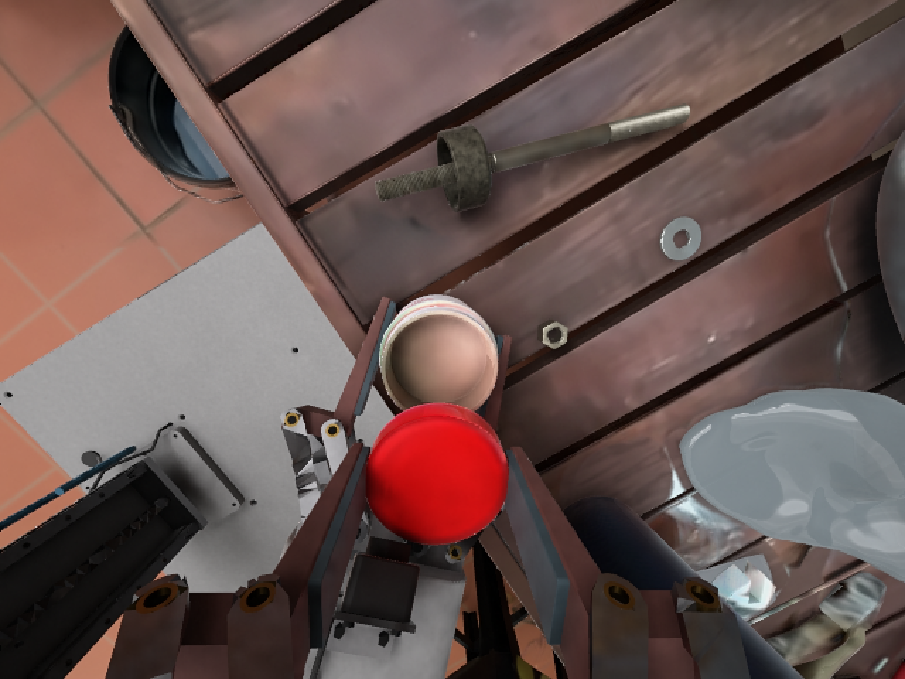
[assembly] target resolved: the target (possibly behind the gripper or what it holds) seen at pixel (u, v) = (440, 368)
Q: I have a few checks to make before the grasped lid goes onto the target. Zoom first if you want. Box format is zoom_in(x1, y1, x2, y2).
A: zoom_in(170, 219, 630, 679)
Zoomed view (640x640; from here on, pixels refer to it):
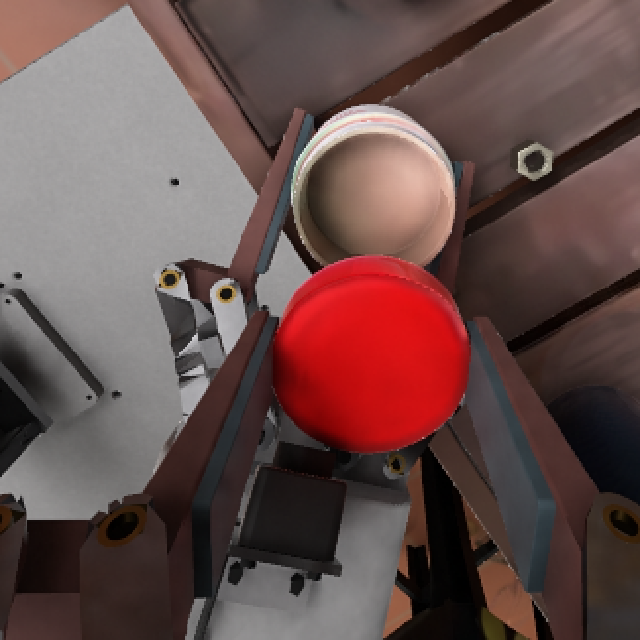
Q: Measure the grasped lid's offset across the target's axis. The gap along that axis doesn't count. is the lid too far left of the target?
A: yes
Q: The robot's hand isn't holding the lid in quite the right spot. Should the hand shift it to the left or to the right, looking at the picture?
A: It should shift it to the right.
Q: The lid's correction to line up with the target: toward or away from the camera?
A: Toward
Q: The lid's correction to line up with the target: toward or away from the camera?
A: Toward
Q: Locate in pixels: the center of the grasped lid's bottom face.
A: (371, 341)
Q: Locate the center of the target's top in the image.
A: (375, 208)
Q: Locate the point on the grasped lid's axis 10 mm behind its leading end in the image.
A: (372, 362)
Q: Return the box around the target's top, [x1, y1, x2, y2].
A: [293, 127, 455, 283]
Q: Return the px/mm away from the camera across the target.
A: 3.1
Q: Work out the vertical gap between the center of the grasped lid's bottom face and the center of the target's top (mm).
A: 12.3 mm
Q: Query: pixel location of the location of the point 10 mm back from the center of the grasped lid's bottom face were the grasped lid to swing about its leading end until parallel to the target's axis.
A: (372, 362)
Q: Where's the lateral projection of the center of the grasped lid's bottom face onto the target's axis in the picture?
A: (377, 220)
